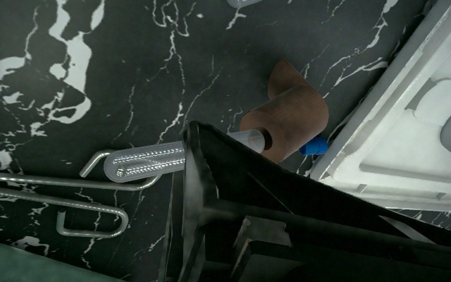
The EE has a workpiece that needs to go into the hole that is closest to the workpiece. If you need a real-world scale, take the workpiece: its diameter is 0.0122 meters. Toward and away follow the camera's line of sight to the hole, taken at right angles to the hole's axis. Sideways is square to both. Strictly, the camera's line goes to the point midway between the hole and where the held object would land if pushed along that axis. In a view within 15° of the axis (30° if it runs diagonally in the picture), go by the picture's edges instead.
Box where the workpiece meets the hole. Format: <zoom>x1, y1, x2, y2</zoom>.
<zoom>210, 90, 310, 190</zoom>
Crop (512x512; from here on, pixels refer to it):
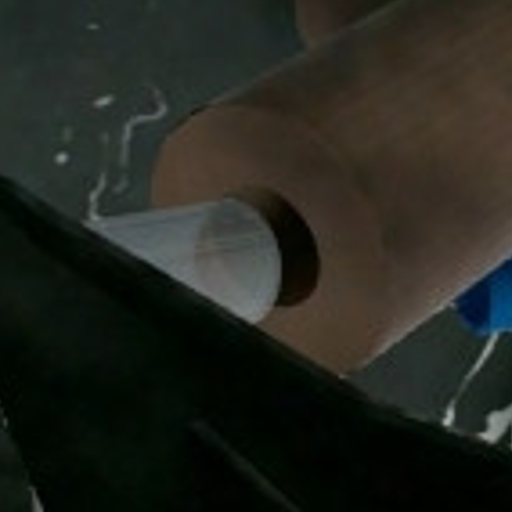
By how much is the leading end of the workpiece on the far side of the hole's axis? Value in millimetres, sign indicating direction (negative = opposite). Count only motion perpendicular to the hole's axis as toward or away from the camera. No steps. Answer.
0
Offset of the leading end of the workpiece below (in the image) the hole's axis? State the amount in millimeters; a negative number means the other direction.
0
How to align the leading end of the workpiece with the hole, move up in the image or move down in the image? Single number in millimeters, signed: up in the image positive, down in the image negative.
0
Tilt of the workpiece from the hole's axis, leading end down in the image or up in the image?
Down
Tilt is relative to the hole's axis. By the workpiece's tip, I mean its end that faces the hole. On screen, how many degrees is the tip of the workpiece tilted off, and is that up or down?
15.6°, down
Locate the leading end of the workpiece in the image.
(233, 262)
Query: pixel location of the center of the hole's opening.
(265, 246)
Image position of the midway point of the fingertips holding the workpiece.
(40, 307)
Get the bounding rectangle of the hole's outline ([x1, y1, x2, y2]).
[213, 184, 319, 307]
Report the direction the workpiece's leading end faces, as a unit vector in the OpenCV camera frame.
[0.75, -0.13, 0.65]
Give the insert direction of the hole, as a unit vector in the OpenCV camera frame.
[0.67, -0.40, 0.63]
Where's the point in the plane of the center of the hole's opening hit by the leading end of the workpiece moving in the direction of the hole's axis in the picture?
(261, 244)
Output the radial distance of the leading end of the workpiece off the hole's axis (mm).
0 mm
